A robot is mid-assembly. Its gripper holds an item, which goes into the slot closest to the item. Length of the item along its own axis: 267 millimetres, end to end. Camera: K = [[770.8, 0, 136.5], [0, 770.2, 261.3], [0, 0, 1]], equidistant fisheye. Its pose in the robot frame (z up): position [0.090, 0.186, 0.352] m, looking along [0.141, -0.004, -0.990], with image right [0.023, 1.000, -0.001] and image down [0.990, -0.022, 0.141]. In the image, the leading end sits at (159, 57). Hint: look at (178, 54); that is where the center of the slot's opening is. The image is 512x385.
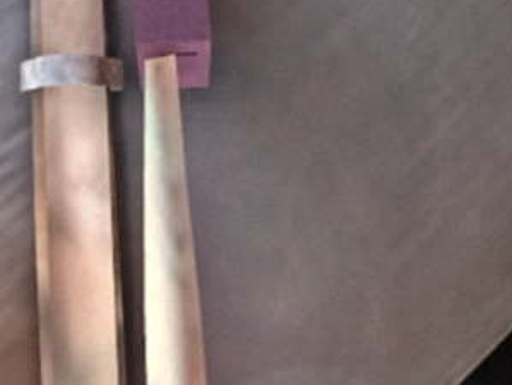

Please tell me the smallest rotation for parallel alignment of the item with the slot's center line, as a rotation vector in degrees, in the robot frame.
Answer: [0, 9, 0]

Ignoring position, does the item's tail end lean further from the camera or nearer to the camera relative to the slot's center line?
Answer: nearer

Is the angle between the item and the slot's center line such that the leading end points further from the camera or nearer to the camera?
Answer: further

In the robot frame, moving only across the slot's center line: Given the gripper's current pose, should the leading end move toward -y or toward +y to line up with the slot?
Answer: +y

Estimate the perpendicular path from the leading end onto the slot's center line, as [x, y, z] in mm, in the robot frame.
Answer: [-0.1, 7.3, 0.0]

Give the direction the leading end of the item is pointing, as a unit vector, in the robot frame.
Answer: [-0.86, -0.01, -0.51]

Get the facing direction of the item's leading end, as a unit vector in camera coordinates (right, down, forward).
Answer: [-0.02, -0.92, 0.39]

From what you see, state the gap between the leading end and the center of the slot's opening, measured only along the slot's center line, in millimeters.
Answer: 1.1

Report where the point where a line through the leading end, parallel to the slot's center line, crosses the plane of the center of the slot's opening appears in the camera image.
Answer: (159, 55)

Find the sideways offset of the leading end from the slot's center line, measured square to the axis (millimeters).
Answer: 7.3
